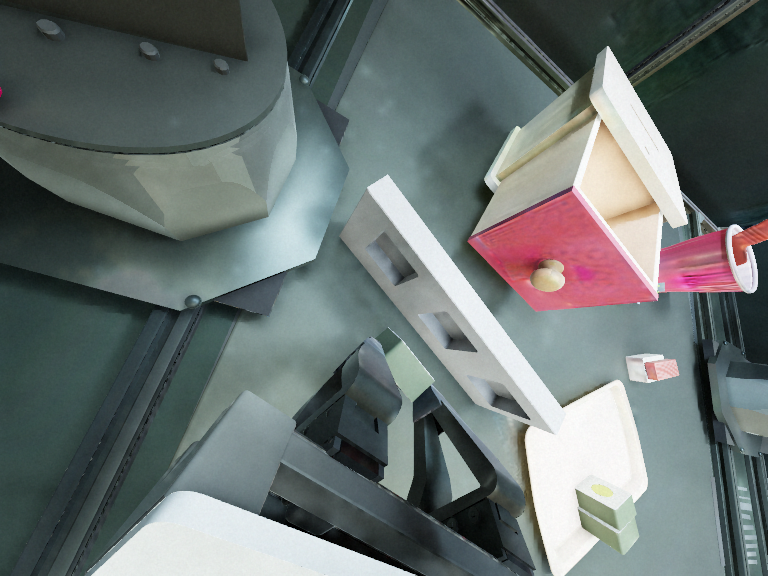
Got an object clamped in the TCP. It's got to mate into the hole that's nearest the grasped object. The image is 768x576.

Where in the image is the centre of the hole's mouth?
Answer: (445, 332)
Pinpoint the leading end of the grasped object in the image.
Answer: (409, 351)
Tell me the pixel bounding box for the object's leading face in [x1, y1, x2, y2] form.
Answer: [387, 326, 436, 382]
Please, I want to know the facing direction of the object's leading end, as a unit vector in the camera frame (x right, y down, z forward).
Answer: [0.76, -0.63, 0.14]
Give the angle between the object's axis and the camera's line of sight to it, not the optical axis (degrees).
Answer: 87°
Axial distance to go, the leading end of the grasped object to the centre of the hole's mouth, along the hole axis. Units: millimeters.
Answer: 34.7 mm
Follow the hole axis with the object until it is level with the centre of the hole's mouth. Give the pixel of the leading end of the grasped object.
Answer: (438, 319)
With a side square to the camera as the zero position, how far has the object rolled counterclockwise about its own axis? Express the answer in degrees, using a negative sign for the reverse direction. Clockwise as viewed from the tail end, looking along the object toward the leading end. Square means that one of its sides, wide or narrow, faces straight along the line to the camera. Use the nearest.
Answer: -28
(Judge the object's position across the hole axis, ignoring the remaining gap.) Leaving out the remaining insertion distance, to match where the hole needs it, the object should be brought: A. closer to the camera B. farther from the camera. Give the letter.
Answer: B
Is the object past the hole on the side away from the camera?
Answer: No
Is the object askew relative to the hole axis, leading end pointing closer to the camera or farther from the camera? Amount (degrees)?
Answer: Closer, 14°
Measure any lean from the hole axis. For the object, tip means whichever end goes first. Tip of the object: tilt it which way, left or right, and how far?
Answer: 8° to the left
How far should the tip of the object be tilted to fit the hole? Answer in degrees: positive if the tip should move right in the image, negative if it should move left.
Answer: -8°
